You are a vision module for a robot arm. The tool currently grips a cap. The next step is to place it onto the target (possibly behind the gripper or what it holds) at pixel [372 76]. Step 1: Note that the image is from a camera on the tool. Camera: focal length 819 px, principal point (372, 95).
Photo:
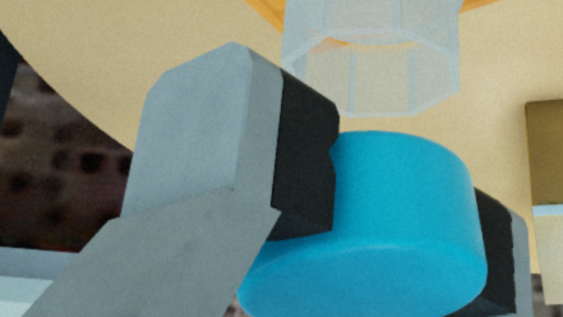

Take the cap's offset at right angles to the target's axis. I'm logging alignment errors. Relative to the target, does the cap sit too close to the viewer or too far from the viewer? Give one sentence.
It sits too far from the viewer.

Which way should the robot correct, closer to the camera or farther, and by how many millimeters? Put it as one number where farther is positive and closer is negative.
-3.5 mm

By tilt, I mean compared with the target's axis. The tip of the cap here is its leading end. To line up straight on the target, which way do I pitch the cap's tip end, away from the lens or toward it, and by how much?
Toward the lens, 5°

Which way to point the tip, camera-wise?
Toward the camera.

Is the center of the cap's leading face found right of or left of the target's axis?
Left

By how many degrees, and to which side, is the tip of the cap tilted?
6° to the left

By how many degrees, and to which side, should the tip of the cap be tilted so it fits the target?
6° to the right

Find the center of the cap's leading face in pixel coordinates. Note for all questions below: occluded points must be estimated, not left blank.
(354, 188)

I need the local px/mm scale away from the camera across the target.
3.7

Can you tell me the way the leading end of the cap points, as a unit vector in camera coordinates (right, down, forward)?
[-0.09, -0.83, 0.56]

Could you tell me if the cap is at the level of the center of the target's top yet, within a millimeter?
No

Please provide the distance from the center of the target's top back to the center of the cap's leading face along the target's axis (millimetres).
15.1 mm

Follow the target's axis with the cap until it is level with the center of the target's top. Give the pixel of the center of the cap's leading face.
(358, 89)

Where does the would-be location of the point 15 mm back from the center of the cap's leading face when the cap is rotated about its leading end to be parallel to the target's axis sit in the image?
(349, 300)

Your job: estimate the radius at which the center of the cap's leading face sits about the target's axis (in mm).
4.0 mm
